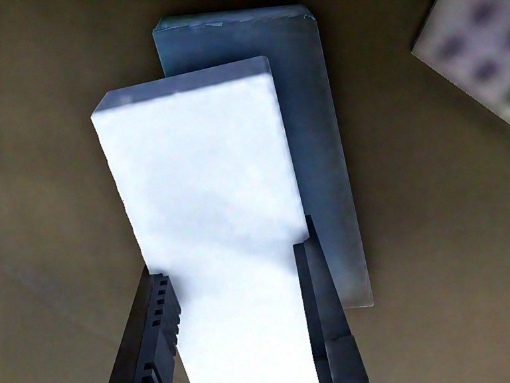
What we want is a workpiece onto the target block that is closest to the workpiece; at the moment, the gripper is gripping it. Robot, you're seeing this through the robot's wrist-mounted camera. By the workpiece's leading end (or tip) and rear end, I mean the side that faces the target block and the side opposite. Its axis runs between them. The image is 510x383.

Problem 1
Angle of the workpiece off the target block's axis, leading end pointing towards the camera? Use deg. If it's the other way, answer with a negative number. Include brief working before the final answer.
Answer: If it were straight, the workpiece would be seen about 32° from end-on
It's seen about 31° from end-on
Its rear end leans 32 - 31 = 1° towards the camera, so its leading end points away from the camera
=> -1
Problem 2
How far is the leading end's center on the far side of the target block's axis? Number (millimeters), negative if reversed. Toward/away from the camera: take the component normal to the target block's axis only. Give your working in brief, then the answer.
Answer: Leading end at (232, 239), target block at (276, 187)
Gap along the axis ≈ 13.0 mm
Pushed straight on, it lands at (232, 217)
Its miss has a component of 26.4 px away from the camera
Scale that way ≈ 2.74 px/mm
Offset = 26.4 / 2.74 = 9.6 mm
=> 9.6
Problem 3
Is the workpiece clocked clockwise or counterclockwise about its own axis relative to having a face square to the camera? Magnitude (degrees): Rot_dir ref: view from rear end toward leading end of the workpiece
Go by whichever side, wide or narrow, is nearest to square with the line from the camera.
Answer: counterclockwise, 15°
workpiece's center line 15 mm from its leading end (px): (232, 267)
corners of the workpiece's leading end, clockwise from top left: (100, 93), (266, 51), (336, 352), (207, 379)
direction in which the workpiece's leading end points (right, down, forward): [-0.04, -0.44, 0.90]
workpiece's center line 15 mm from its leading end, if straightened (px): (233, 268)
